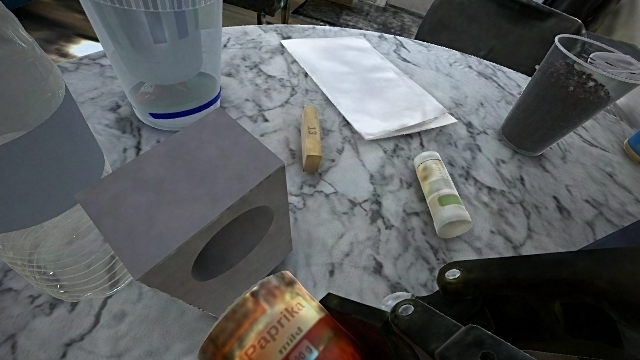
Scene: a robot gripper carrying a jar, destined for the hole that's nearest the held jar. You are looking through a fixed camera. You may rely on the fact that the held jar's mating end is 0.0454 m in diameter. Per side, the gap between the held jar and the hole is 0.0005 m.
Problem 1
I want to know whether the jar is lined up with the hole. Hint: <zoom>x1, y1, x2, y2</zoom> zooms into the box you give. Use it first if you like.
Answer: <zoom>10, 10, 360, 360</zoom>
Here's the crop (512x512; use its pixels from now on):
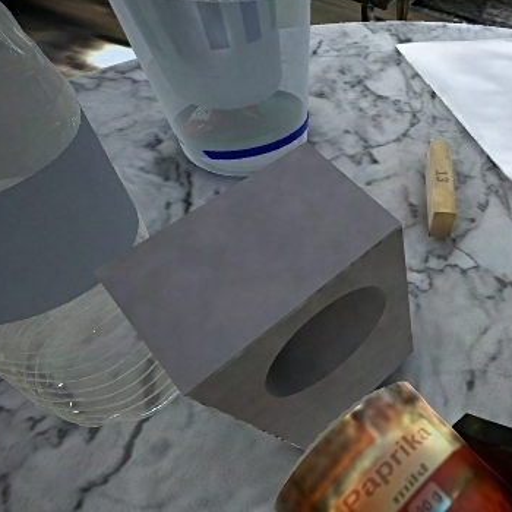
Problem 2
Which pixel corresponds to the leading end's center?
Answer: (342, 437)
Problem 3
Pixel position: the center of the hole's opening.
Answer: (332, 341)
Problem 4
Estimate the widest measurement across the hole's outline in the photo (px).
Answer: 156
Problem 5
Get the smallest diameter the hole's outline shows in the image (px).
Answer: 55
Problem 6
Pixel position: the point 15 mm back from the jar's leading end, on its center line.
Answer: (378, 479)
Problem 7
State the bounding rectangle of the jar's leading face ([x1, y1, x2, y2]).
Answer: [278, 382, 394, 496]
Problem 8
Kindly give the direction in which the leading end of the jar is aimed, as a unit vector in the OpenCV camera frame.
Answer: [-0.73, -0.57, 0.37]
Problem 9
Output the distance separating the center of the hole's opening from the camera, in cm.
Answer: 14.6 cm
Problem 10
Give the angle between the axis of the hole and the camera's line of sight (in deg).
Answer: 68
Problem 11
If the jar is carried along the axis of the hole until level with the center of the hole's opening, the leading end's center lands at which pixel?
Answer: (286, 371)
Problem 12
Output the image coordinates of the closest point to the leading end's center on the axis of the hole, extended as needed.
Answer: (386, 399)
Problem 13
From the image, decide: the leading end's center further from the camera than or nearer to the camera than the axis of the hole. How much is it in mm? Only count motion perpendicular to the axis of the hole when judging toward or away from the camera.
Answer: 5.7 mm nearer
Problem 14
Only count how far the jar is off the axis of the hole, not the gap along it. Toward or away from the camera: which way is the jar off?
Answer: Toward the camera
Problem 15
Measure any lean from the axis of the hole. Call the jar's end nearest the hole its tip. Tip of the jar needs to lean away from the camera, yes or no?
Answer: No
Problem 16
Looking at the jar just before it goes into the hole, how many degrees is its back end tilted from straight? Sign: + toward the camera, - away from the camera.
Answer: +3°
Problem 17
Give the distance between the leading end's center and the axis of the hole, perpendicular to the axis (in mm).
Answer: 16.4
